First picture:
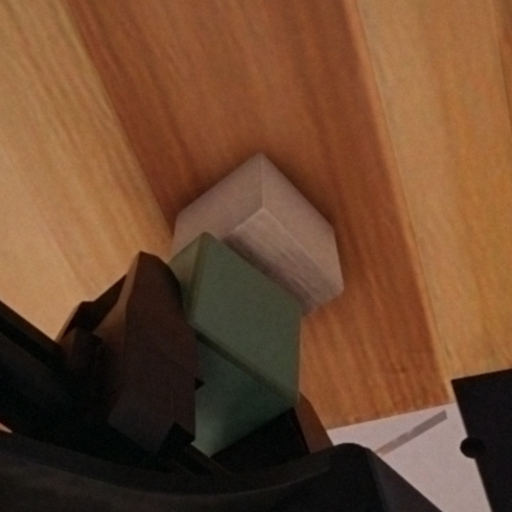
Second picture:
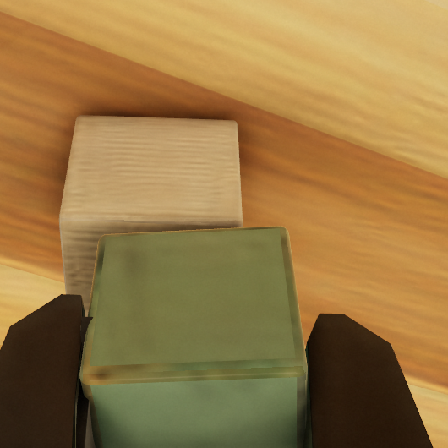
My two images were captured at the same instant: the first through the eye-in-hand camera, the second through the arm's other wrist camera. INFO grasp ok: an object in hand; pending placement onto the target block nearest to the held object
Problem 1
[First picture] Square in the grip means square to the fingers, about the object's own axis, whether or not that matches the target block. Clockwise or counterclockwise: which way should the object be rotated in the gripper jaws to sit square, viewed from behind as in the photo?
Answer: Clockwise
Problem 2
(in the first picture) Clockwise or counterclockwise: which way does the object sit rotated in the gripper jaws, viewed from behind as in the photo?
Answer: Counterclockwise
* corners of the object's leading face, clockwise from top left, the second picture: (97, 230), (288, 221), (288, 357), (121, 364)
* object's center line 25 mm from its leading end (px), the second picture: (198, 423)
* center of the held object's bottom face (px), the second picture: (198, 298)
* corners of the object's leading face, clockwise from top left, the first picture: (119, 300), (205, 226), (304, 303), (214, 366)
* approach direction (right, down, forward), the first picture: [0.04, -0.56, 0.83]
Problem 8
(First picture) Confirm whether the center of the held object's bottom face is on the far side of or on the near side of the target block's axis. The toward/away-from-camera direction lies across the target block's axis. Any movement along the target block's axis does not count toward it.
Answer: near side
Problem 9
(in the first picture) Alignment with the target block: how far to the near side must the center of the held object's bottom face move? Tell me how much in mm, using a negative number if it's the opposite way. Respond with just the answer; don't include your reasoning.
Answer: -1.7
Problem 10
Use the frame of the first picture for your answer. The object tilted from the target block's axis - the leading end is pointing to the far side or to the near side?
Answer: near side
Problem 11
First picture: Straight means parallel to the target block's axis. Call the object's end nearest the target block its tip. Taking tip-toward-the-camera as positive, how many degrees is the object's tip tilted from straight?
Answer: 4 degrees
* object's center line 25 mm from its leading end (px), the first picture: (196, 386)
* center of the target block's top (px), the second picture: (150, 282)
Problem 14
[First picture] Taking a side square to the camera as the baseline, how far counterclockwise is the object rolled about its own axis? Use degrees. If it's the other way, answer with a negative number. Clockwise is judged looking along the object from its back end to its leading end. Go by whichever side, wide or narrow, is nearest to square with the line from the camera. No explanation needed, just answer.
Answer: -34
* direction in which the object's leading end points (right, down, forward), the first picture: [0.11, -0.62, 0.78]
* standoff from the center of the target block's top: 8.7 mm
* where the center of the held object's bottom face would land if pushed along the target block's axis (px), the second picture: (198, 258)
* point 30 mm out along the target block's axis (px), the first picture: (257, 375)
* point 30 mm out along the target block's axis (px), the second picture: (141, 434)
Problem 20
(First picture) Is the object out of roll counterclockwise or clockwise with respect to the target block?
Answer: counterclockwise
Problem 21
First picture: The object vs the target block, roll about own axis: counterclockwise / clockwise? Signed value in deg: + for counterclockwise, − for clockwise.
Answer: 6
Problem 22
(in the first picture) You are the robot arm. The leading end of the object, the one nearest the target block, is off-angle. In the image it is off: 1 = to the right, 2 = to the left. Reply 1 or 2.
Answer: 1
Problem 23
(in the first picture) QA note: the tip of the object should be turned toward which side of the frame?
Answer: Left
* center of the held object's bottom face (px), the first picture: (210, 301)
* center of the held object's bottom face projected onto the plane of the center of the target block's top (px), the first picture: (211, 278)
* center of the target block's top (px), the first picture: (256, 285)
